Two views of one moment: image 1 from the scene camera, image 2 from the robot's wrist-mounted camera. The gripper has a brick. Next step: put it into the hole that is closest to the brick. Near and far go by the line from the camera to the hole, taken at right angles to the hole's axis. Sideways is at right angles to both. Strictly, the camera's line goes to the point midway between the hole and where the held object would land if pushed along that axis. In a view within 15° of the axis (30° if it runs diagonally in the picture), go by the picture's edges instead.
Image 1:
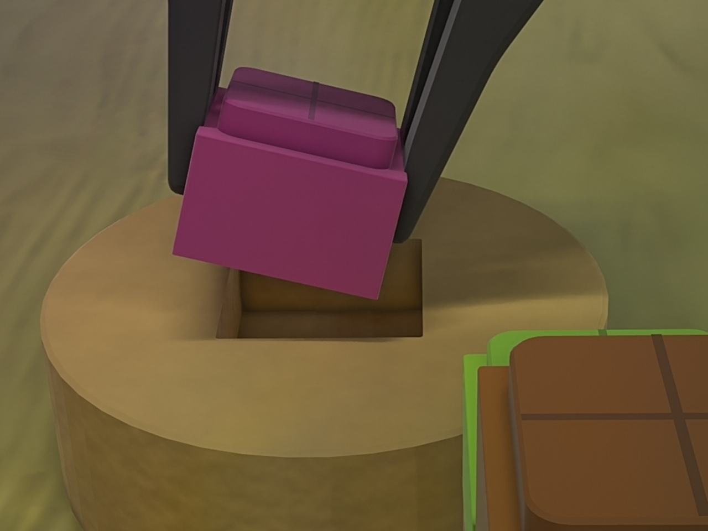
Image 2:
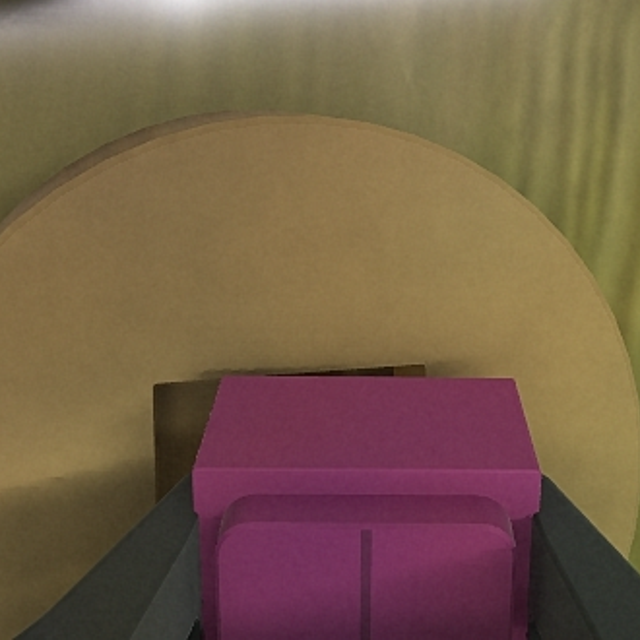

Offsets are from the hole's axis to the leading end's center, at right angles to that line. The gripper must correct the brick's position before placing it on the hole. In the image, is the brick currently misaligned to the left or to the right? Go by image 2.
To the right
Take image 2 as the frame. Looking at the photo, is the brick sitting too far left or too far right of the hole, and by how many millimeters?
Too far right, 7.1 mm
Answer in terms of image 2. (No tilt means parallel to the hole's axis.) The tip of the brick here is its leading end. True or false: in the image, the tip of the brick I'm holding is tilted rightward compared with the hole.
True
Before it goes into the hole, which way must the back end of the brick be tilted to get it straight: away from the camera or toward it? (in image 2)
The back end must be tilted 2° toward the camera.
